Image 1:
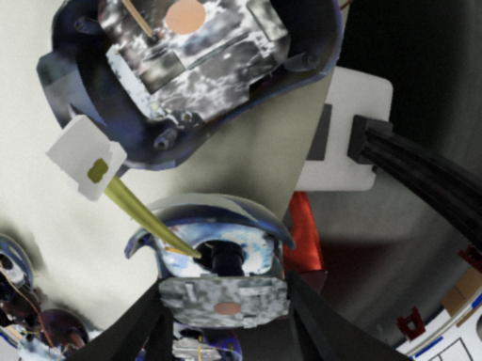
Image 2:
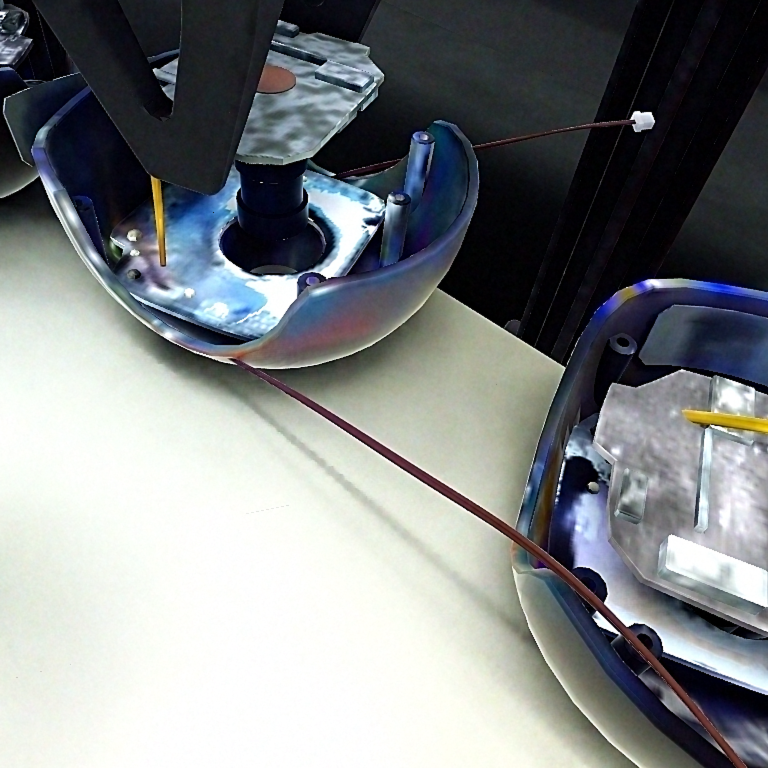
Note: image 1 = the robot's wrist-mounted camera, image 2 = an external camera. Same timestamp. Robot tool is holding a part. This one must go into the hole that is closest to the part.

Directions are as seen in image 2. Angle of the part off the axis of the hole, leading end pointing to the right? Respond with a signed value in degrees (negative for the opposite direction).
1
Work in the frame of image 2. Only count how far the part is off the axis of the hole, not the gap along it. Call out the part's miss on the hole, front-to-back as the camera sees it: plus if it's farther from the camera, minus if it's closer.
+7 mm
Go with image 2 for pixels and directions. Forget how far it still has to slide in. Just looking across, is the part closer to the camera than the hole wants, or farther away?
farther away
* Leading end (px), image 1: [227, 252]
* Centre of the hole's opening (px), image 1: [216, 256]
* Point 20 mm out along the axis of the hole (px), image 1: [215, 287]
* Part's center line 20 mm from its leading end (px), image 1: [227, 283]
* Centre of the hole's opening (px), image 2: [272, 239]
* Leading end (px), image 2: [273, 220]
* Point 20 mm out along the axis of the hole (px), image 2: [271, 160]
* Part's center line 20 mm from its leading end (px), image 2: [270, 141]
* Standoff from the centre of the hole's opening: 0 mm
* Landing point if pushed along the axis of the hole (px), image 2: [273, 221]
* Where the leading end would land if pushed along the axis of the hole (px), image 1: [227, 251]
